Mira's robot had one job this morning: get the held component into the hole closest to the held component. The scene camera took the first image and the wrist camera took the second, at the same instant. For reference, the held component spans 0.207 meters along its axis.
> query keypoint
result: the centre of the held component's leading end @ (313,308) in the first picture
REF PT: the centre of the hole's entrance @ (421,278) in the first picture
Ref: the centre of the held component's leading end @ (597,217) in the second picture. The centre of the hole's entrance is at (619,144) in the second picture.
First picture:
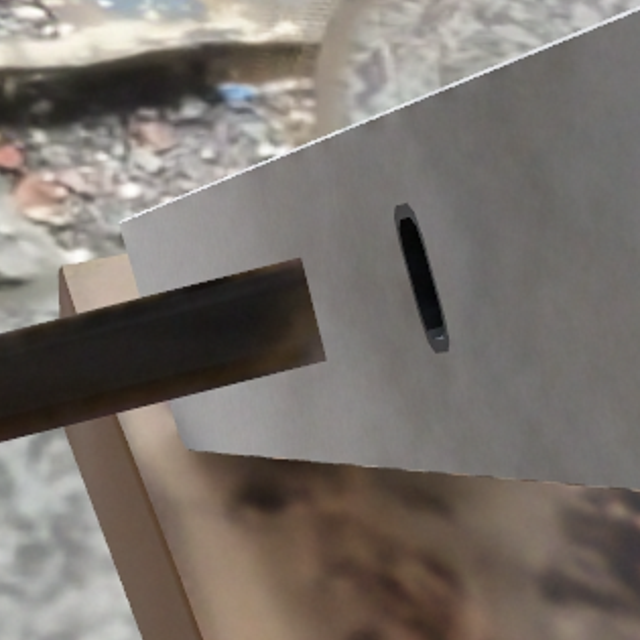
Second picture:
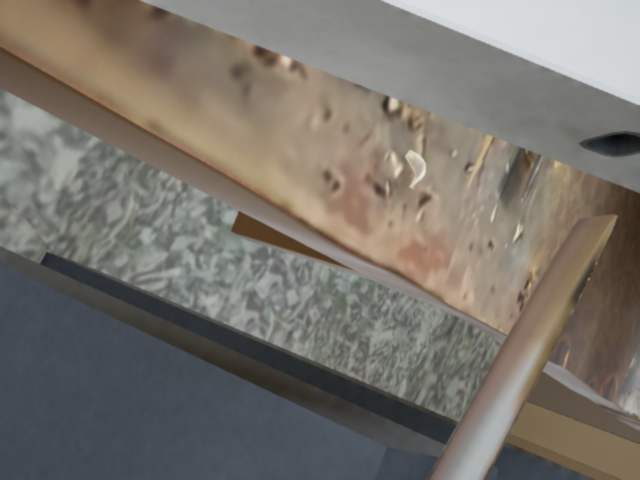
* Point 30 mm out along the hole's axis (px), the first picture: (83,377)
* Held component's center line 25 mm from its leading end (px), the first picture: (21,382)
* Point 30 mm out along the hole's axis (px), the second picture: (547,371)
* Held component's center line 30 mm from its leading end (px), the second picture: (482,429)
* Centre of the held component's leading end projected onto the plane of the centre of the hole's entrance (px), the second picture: (620,144)
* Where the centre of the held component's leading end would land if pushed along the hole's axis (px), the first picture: (421,277)
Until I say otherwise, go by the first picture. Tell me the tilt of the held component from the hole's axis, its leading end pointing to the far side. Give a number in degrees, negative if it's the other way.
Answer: -12
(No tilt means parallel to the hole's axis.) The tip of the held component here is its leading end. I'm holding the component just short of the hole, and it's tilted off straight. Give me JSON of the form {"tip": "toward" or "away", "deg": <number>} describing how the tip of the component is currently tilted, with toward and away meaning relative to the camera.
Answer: {"tip": "toward", "deg": 12}
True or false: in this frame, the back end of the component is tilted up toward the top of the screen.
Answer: True
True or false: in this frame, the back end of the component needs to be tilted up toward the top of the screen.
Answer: False
